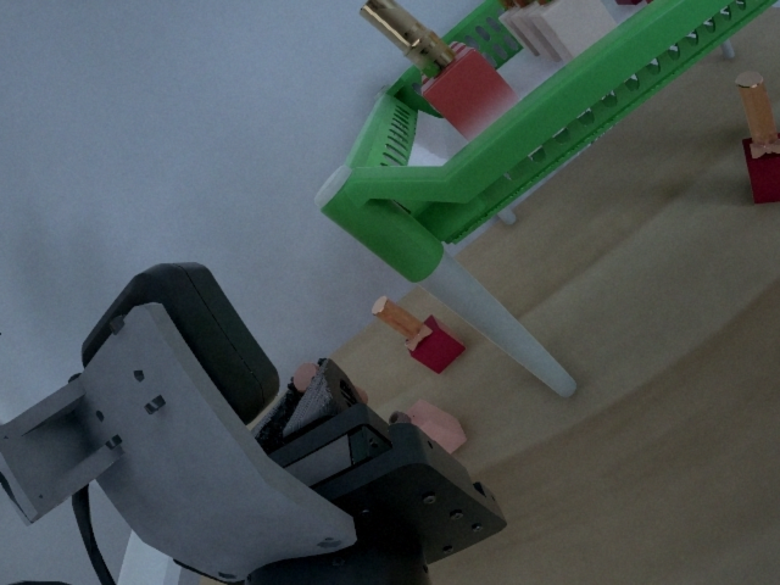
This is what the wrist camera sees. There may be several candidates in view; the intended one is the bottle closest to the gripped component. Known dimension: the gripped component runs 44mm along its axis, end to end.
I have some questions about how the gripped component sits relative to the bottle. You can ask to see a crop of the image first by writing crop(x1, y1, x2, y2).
crop(320, 350, 450, 480)
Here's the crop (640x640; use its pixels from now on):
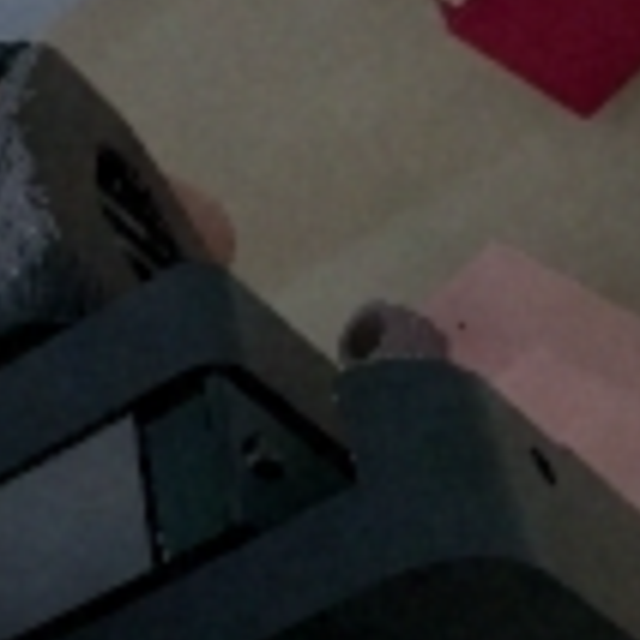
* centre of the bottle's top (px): (365, 336)
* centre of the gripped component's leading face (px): (169, 255)
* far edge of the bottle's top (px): (343, 326)
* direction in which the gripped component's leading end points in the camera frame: [0.46, 0.50, 0.73]
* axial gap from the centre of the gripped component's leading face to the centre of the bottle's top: 30 mm
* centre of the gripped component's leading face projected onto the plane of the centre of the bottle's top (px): (364, 353)

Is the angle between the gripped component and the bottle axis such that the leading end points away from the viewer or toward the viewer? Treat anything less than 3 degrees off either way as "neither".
away
